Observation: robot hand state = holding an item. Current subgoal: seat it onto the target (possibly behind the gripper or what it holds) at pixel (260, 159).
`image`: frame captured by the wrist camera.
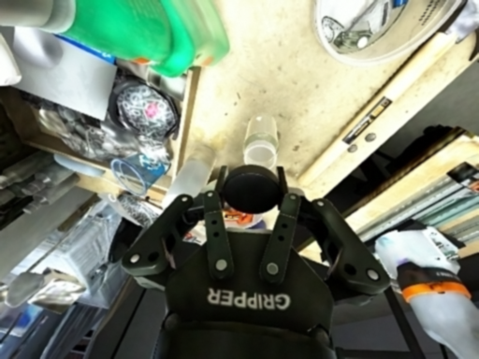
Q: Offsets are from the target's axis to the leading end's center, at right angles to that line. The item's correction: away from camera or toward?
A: Away from the camera.
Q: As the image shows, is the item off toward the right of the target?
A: No
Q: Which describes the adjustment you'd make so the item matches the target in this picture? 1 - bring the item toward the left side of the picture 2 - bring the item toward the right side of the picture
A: 2
